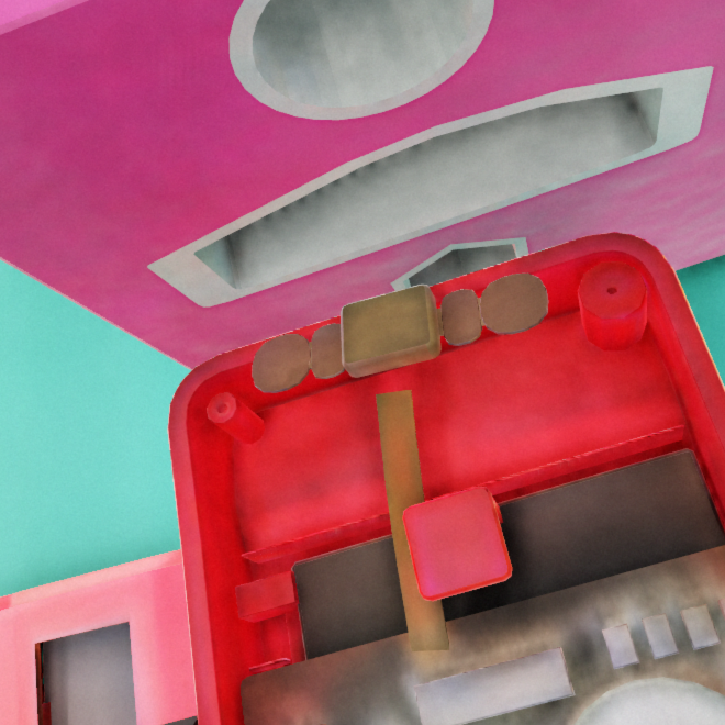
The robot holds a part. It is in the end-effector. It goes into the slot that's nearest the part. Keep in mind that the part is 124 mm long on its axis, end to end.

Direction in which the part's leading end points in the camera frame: [-0.22, -0.86, 0.47]
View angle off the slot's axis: 61°
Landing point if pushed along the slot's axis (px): (374, 203)
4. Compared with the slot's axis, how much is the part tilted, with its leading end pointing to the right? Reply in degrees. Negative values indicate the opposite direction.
+1
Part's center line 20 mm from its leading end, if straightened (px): (450, 464)
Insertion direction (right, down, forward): [-0.26, -0.90, 0.36]
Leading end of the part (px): (406, 310)
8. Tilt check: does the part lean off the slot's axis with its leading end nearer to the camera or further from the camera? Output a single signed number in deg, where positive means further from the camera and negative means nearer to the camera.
+7
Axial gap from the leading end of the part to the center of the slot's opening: 15.8 mm
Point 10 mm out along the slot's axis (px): (448, 253)
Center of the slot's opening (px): (427, 187)
